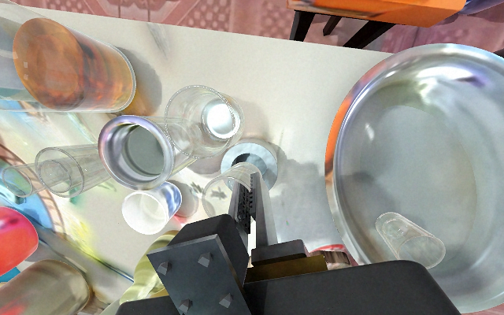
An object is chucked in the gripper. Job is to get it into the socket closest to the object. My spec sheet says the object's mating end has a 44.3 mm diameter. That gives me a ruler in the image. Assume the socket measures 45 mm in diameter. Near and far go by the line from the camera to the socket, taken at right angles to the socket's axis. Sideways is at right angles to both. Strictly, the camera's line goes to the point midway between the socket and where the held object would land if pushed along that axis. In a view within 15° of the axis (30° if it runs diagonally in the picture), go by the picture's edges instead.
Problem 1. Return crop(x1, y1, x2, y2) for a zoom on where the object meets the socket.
crop(210, 130, 310, 230)
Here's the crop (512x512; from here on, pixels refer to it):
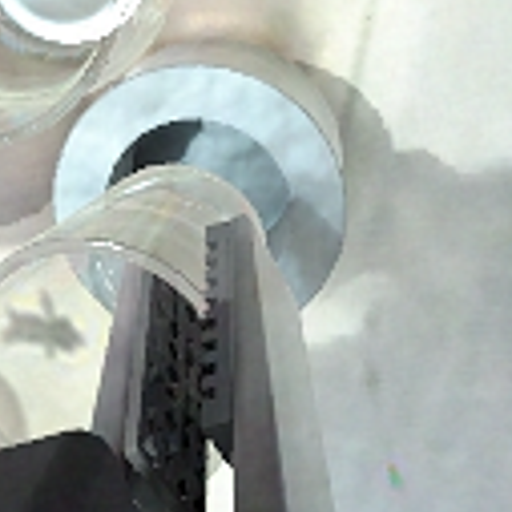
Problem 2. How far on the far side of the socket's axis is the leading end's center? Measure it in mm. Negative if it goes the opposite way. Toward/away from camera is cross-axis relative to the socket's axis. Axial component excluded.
+2.3
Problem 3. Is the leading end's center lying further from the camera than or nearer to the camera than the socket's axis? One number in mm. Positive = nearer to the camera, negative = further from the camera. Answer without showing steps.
-2.3
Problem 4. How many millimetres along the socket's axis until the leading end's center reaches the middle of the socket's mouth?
Can't tell exactly at this size: probably 11 to 32 mm. A closer look would help.
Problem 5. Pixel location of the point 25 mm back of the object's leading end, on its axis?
[150, 295]
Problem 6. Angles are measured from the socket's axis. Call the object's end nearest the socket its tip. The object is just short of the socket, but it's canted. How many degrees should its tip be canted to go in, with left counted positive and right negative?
+4.7°
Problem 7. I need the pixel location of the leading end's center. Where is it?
[182, 245]
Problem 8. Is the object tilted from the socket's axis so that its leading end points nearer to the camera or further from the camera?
Nearer
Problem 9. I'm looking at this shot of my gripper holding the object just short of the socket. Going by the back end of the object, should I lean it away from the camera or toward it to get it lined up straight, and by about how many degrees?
Toward the camera, 3.7°
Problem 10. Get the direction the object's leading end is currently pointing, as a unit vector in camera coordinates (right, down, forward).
[0.21, -0.27, 0.94]
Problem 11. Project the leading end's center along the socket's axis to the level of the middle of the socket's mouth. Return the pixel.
[192, 219]
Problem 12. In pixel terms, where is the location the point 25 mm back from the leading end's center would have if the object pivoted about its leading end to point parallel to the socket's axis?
[162, 292]
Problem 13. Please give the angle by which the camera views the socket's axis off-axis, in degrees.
20.5
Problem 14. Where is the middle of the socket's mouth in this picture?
[197, 210]
